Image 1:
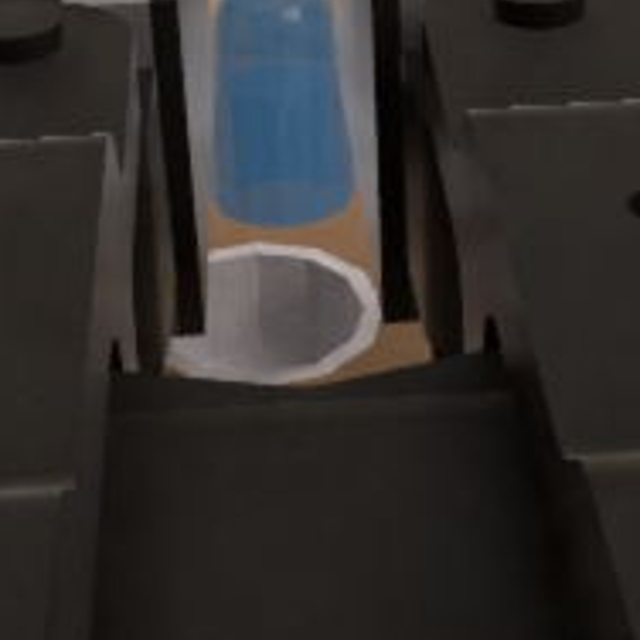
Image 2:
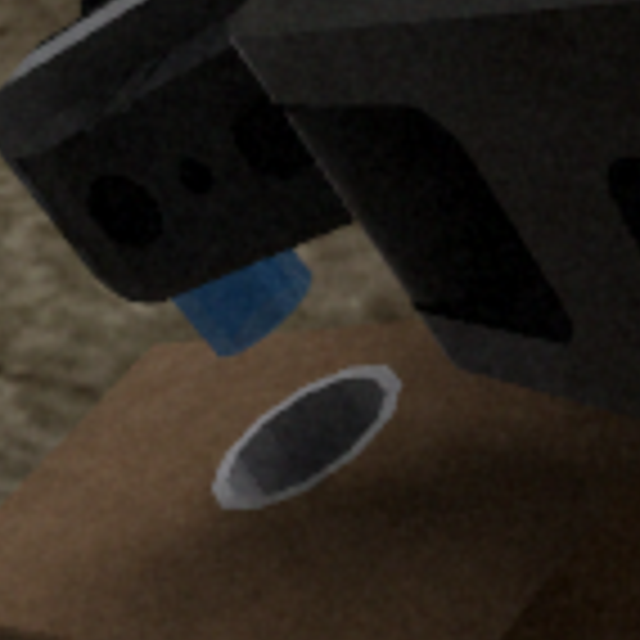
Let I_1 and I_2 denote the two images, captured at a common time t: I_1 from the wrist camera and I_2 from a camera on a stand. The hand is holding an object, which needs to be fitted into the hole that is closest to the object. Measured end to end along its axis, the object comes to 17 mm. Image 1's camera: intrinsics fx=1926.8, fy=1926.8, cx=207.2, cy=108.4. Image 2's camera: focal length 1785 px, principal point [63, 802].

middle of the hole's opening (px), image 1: [259, 311]
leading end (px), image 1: [283, 199]
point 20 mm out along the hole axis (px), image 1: [248, 100]
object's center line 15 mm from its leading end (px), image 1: [273, 20]
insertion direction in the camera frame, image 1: [0.05, 0.87, 0.49]
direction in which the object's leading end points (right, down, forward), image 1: [0.07, 0.93, 0.36]
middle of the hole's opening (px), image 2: [304, 436]
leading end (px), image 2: [265, 316]
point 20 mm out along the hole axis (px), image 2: [192, 266]
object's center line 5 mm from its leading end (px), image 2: [232, 274]
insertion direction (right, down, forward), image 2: [0.57, 0.67, 0.48]
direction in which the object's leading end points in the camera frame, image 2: [0.66, 0.65, 0.38]
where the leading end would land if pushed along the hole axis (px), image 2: [330, 416]
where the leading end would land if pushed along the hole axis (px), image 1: [288, 323]

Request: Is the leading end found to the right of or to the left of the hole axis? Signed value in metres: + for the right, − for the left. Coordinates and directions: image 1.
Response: 0.0024

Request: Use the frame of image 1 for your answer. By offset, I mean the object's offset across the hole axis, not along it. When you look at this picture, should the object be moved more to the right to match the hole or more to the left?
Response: left

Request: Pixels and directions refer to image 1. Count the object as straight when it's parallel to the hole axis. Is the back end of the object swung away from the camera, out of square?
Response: Yes

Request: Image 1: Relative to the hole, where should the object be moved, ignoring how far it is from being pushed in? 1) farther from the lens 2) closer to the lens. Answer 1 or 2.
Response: 1

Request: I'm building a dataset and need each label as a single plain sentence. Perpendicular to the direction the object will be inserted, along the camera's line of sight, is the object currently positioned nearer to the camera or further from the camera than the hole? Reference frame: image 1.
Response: It is positioned nearer to the camera.
